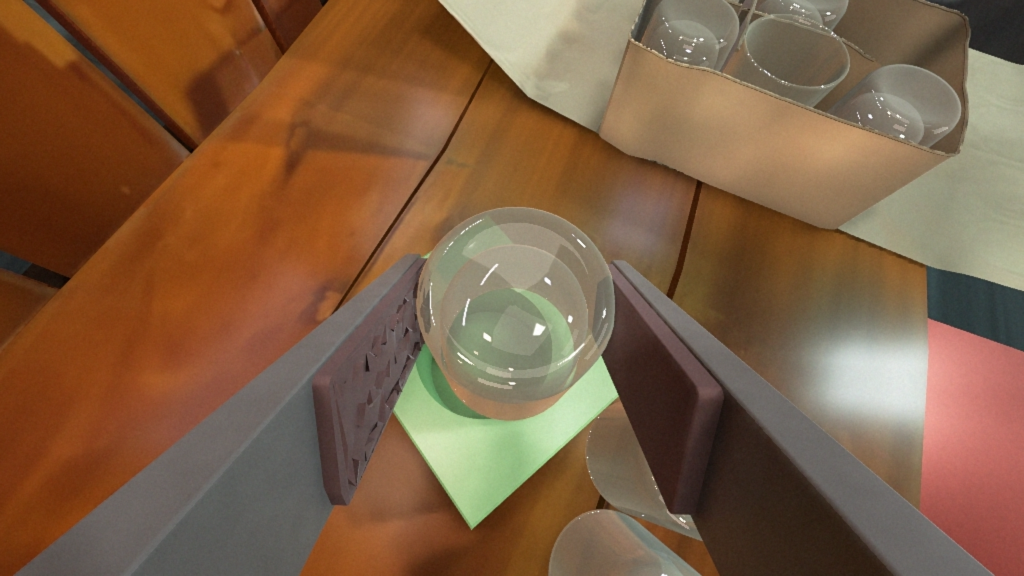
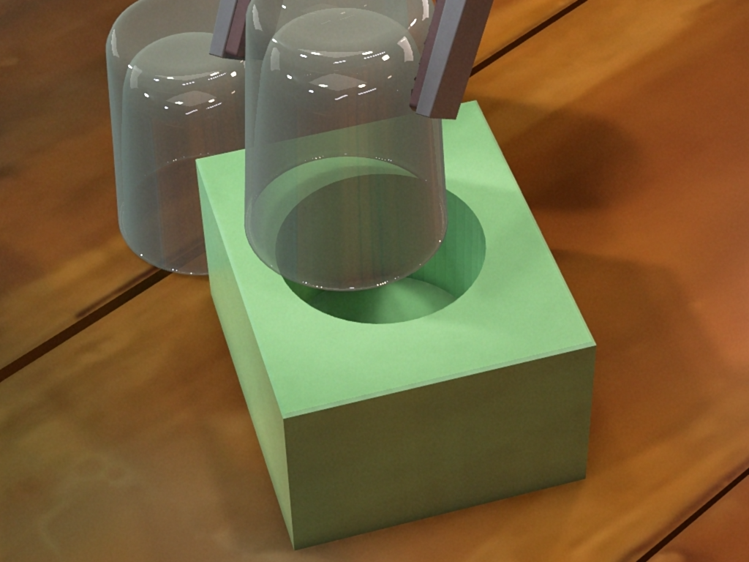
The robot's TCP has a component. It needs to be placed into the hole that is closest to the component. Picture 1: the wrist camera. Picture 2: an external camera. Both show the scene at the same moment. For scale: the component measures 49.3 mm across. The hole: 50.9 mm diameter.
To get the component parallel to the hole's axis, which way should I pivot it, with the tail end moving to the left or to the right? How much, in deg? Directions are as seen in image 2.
0.9° left
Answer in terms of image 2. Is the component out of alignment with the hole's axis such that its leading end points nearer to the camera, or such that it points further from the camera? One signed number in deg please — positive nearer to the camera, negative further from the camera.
1.5
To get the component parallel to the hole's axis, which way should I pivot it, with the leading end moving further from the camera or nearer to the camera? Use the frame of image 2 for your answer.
Further
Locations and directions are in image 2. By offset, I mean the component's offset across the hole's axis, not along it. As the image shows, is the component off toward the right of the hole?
No
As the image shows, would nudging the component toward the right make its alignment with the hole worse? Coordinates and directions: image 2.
No
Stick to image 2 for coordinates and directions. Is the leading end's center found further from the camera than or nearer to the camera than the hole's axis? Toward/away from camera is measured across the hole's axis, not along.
Further
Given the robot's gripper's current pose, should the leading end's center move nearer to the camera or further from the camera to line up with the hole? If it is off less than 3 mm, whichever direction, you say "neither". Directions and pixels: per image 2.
Nearer
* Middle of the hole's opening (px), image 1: (484, 346)
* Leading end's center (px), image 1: (509, 348)
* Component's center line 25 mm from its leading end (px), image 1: (511, 333)
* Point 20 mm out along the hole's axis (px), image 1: (481, 333)
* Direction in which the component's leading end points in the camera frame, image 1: [-0.03, 0.33, 0.94]
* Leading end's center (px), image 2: (346, 221)
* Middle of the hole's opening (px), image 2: (380, 246)
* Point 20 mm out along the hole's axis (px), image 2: (378, 186)
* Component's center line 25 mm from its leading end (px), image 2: (344, 143)
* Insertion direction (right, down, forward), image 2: [0.02, 0.69, 0.72]
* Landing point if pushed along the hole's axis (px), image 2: (346, 232)
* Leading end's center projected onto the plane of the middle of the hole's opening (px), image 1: (509, 350)
